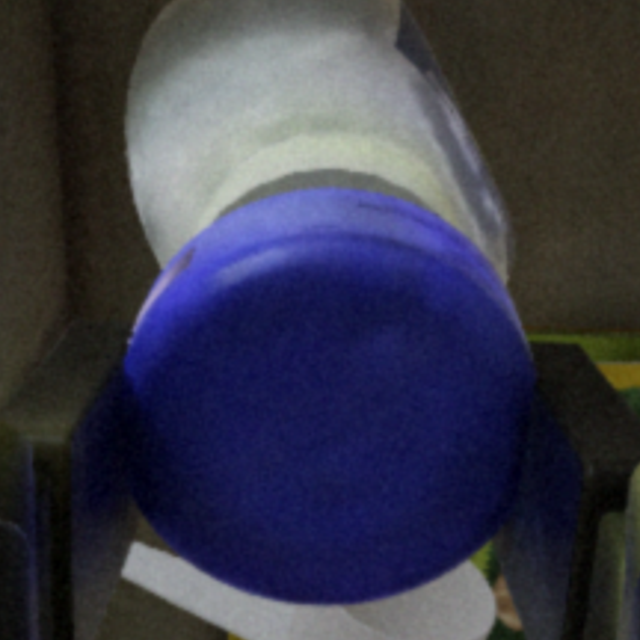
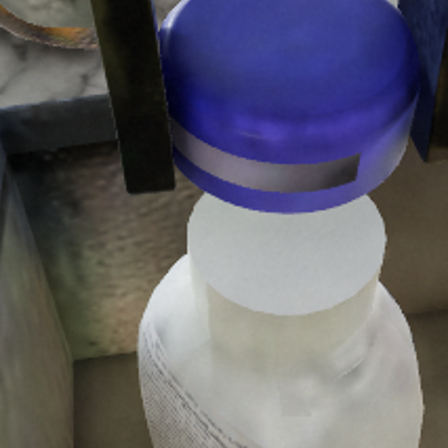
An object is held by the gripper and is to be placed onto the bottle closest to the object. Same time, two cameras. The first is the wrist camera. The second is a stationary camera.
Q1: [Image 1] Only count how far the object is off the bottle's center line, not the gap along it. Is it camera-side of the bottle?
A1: Yes.
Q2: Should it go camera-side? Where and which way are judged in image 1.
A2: No.
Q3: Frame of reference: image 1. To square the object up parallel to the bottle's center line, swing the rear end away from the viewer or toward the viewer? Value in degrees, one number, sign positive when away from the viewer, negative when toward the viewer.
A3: -1
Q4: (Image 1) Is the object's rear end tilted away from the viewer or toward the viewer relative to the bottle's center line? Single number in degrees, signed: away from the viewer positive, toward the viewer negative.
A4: 1
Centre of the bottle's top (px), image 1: (326, 312)
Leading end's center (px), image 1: (325, 369)
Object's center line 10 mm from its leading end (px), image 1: (326, 414)
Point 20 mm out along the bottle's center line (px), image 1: (326, 383)
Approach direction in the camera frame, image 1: [0.05, -0.49, 0.87]
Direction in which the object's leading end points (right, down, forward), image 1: [0.05, -0.50, 0.87]
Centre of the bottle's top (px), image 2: (286, 231)
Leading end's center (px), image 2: (286, 122)
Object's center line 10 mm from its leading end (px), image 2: (288, 75)
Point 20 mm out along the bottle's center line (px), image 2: (291, 155)
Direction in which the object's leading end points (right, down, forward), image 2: [-0.04, 0.61, 0.79]
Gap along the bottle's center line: 24.0 mm
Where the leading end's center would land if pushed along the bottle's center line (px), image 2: (281, 216)
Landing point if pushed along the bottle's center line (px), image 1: (324, 284)
